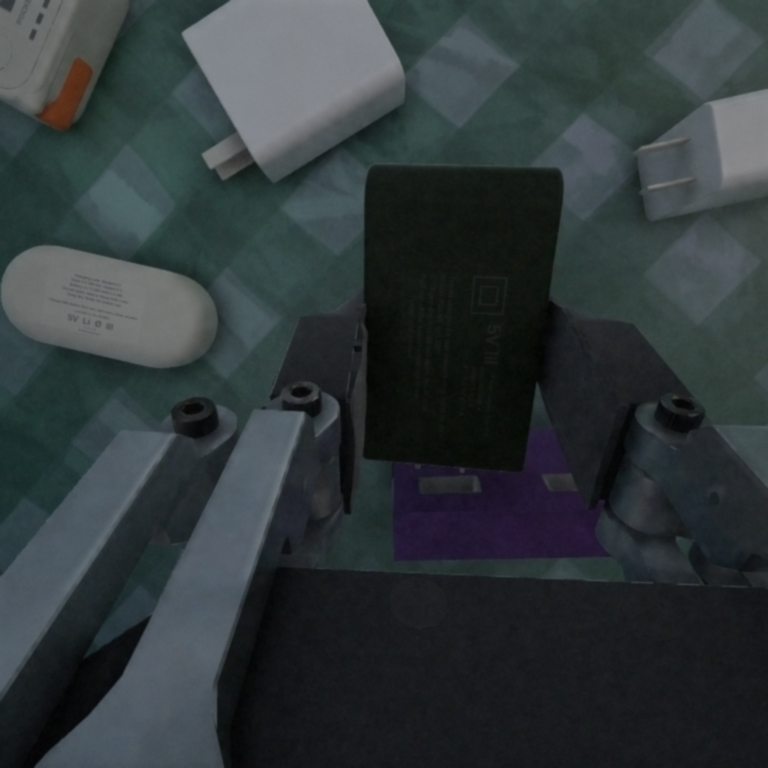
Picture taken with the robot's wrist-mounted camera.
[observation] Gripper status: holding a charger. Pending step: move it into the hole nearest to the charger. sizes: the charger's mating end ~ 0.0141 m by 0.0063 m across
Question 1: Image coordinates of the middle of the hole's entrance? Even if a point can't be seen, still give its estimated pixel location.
(449, 484)
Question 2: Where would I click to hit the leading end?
(439, 466)
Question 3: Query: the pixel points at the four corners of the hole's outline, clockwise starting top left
(421, 477), (473, 476), (478, 491), (423, 492)
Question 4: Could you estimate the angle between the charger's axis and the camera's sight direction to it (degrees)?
59 deg
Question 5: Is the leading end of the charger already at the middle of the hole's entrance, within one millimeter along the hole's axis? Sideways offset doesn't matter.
No
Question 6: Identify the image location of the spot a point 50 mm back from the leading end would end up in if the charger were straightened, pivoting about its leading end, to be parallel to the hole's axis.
(441, 294)
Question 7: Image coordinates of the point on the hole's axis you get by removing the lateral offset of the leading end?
(449, 461)
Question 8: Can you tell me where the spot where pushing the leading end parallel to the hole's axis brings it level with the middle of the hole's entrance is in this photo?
(439, 488)
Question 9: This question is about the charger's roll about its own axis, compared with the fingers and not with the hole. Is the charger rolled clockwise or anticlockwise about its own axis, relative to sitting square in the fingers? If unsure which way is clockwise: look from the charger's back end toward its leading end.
Clockwise
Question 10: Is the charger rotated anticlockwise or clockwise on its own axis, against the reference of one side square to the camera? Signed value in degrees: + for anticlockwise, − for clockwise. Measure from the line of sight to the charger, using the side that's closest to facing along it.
1
